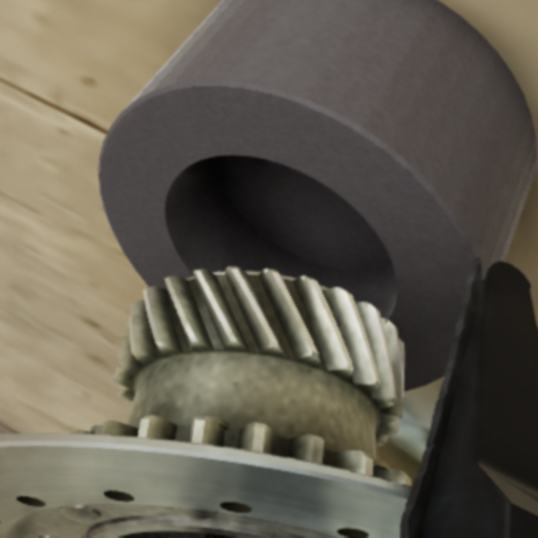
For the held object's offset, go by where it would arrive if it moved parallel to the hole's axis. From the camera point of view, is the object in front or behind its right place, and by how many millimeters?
In front, 5.5 mm

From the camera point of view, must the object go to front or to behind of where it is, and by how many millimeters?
To behind, 5.5 mm

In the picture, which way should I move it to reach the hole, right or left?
left

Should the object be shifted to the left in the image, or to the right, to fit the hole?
It should be shifted to the left.

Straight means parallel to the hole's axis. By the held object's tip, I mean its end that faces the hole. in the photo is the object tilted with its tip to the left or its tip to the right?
left

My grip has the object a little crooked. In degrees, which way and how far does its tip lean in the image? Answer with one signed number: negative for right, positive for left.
19°

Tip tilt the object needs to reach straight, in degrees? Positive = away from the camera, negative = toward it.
+5°
